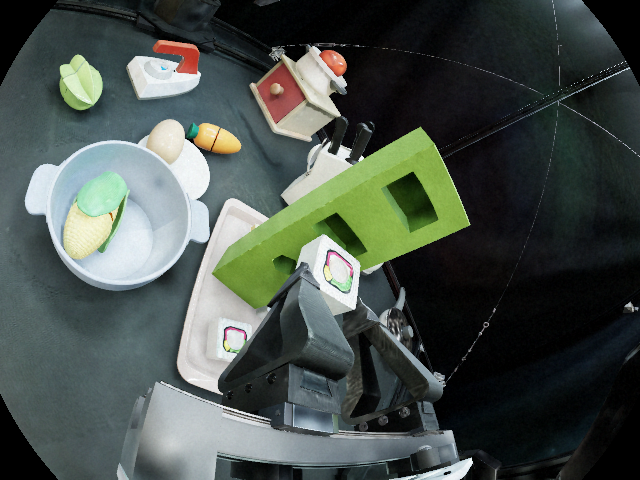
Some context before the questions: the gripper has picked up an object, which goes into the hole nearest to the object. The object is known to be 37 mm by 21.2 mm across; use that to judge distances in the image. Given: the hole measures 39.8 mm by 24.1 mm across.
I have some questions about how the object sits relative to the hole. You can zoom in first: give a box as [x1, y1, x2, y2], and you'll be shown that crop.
[270, 200, 400, 330]
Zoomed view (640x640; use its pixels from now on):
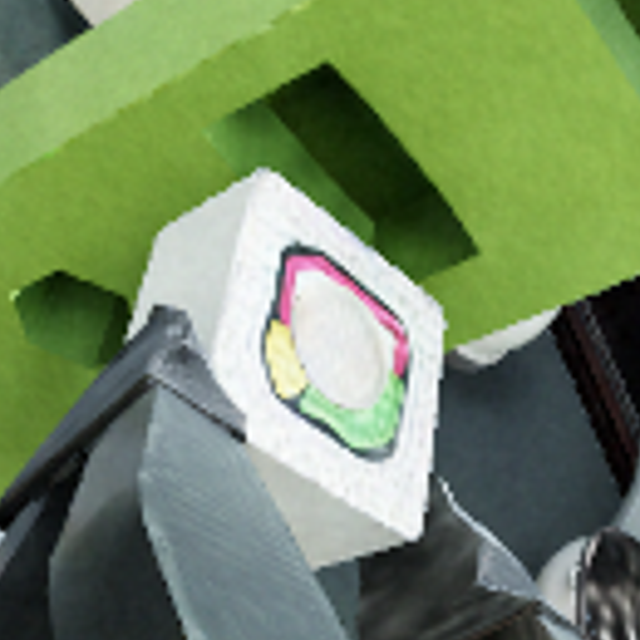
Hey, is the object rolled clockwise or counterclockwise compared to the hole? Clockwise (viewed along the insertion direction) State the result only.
counterclockwise
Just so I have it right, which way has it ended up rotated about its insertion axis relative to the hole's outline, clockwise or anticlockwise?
Anticlockwise
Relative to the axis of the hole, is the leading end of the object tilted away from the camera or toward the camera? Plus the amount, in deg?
8 degrees toward
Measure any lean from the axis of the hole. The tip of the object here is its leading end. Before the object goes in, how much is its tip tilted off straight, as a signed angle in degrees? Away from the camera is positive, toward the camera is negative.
-8°
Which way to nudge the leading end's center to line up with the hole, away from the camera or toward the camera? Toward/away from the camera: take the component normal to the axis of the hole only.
toward
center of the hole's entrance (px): (345, 192)
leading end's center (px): (306, 265)
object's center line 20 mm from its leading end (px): (283, 384)
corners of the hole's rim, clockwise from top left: (196, 131), (332, 57), (487, 251), (355, 307)
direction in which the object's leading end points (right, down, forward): [0.18, -0.73, 0.66]
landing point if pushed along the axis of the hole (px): (319, 203)
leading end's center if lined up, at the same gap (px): (333, 255)
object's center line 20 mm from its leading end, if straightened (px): (283, 372)
